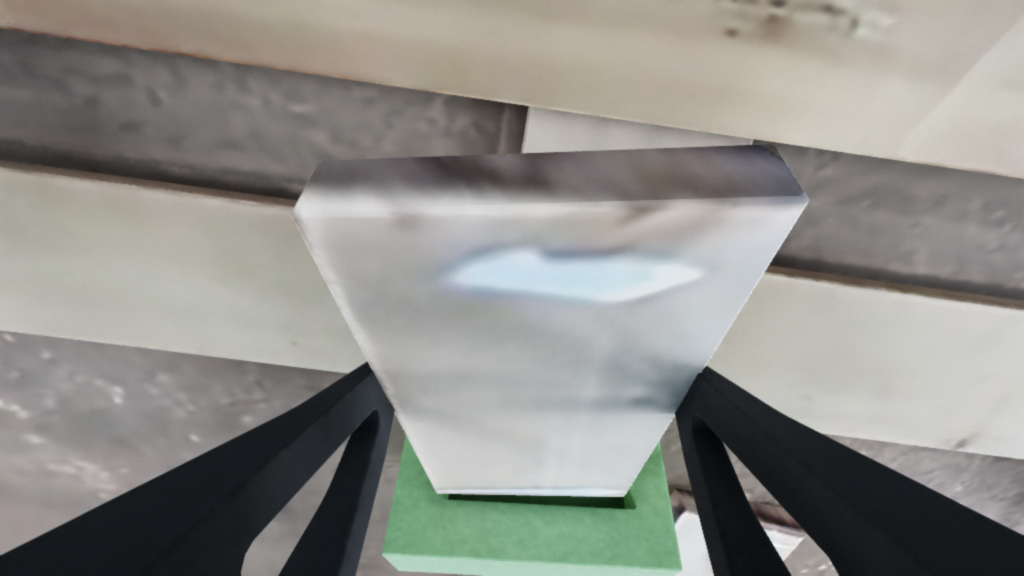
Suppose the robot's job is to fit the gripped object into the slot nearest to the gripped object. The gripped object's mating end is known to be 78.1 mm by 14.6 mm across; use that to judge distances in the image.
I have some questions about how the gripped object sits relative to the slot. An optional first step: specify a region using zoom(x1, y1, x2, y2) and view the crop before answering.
zoom(200, 66, 710, 576)
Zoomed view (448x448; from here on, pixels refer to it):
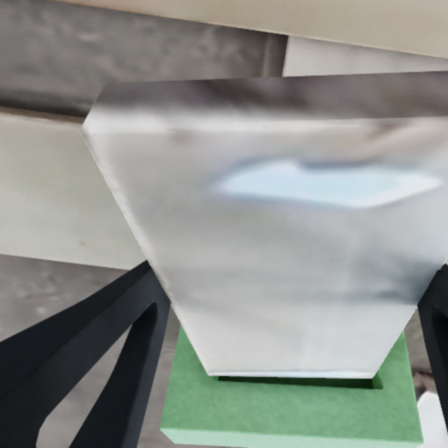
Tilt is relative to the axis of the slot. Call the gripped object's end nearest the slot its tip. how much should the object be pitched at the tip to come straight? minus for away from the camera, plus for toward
+2°
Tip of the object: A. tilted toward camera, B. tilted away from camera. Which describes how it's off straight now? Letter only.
B
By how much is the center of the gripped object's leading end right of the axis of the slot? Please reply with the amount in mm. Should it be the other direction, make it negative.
-4.9
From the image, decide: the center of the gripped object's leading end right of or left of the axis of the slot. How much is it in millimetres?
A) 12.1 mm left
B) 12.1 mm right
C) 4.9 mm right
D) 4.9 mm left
D
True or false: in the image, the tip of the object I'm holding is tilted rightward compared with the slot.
True
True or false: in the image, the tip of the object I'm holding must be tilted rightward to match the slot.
False
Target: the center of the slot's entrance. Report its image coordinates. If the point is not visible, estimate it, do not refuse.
[298, 365]
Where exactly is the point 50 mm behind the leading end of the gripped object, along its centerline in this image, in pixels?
[288, 321]
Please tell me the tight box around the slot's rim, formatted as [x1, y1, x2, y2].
[213, 342, 383, 389]
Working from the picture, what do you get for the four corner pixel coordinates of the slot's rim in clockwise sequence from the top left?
[218, 342], [378, 350], [383, 389], [213, 380]
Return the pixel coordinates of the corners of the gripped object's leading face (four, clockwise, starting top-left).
[211, 344], [367, 347], [371, 379], [207, 376]
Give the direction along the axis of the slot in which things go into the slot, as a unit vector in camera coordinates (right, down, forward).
[-0.03, 0.65, 0.76]
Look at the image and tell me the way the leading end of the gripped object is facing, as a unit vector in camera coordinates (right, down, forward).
[0.03, 0.64, 0.77]
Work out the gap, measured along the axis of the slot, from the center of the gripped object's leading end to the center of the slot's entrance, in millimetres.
5.1 mm
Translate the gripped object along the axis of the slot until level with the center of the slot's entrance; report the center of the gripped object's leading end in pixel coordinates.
[288, 365]
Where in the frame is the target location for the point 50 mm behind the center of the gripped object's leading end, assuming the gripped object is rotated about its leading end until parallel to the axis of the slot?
[296, 320]
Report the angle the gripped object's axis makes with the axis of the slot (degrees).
3 degrees
